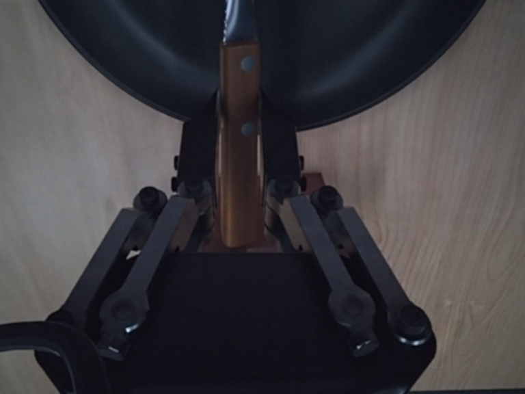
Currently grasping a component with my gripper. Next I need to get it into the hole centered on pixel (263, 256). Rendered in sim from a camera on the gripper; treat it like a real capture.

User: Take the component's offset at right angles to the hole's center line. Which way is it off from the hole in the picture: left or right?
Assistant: Left

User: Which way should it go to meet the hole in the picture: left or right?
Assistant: Right

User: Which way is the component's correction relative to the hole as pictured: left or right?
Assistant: Right

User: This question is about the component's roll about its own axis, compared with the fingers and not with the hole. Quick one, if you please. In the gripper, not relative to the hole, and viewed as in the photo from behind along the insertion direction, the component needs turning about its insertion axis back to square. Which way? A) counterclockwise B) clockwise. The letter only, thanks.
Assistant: B

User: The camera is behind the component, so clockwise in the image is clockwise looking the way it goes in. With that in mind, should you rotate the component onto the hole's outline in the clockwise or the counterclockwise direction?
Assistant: Rotate it in the clockwise direction.

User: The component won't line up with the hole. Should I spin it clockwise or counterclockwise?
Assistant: Spin it 18° clockwise.

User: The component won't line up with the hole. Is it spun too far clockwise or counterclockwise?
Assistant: It's spun 18° too far counterclockwise.
